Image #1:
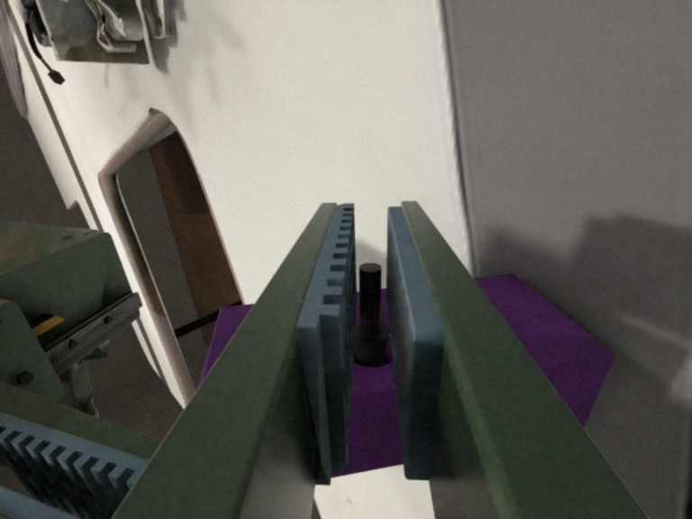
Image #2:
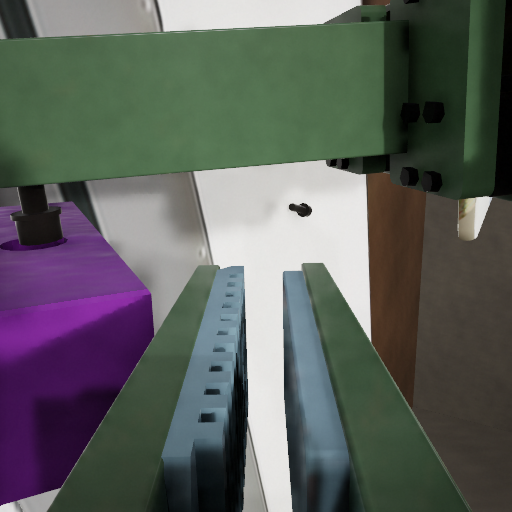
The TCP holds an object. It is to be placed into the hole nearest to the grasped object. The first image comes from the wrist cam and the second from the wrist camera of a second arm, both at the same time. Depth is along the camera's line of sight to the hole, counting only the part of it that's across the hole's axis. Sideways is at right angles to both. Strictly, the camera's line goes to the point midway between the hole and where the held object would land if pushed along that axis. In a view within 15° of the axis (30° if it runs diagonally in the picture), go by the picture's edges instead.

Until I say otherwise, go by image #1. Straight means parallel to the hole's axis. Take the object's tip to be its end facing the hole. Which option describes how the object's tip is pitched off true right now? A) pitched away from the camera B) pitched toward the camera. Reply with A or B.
B
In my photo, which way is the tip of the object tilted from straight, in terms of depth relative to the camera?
Toward the camera
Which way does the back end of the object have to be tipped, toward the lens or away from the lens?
Toward the lens
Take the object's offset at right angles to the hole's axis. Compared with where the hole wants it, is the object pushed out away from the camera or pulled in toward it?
Pulled in
